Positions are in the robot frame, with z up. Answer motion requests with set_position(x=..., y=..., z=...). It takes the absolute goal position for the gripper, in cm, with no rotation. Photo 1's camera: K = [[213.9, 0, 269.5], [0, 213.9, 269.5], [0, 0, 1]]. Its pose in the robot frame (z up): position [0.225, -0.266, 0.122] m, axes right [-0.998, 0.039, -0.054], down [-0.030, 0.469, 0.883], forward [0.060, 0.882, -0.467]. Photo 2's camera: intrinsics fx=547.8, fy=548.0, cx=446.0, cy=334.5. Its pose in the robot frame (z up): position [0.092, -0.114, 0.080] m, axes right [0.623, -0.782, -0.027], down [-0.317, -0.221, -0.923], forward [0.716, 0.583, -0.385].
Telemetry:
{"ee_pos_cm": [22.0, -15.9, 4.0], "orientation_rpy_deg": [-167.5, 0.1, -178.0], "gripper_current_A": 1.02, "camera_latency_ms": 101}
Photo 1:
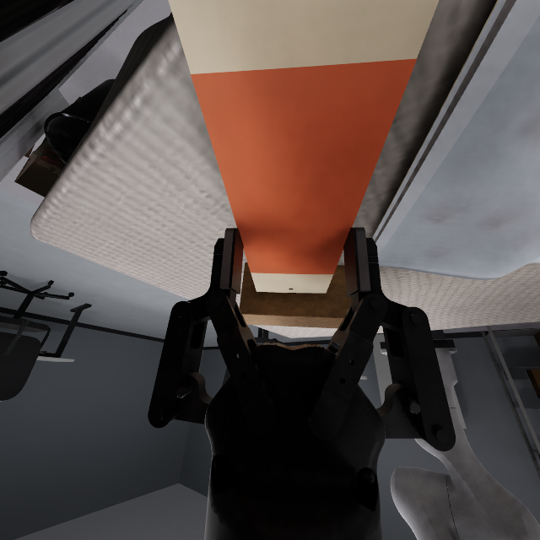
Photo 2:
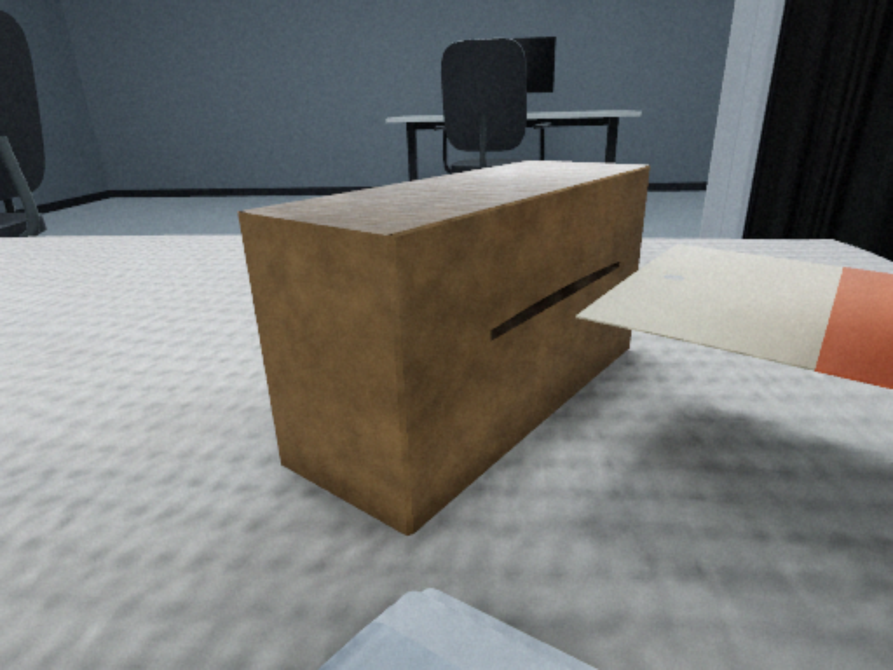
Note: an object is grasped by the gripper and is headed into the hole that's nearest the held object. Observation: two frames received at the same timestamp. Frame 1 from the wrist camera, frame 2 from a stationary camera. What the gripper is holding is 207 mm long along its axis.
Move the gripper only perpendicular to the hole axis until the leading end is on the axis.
set_position(x=21.9, y=-15.9, z=3.2)
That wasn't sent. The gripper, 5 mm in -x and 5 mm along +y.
set_position(x=21.5, y=-15.4, z=4.0)
